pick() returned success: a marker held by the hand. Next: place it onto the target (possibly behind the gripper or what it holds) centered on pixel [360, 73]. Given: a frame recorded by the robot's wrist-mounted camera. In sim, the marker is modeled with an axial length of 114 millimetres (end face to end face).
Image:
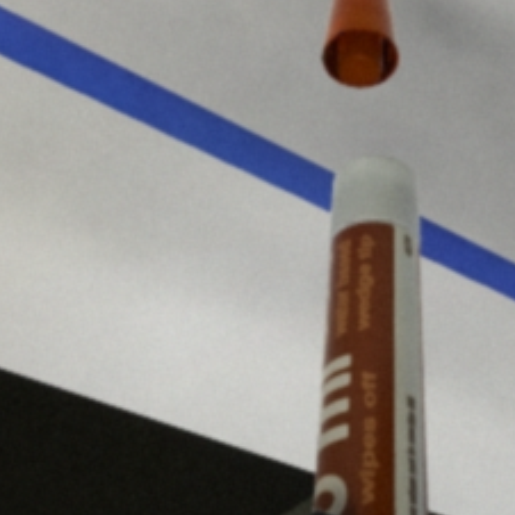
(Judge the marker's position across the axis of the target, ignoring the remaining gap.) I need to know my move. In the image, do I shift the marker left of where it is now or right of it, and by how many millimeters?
Left of it, 3.7 mm

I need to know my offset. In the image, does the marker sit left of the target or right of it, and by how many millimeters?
Right of it, 3.7 mm

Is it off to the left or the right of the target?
right

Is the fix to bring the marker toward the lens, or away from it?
Toward the lens, 2.1 mm.
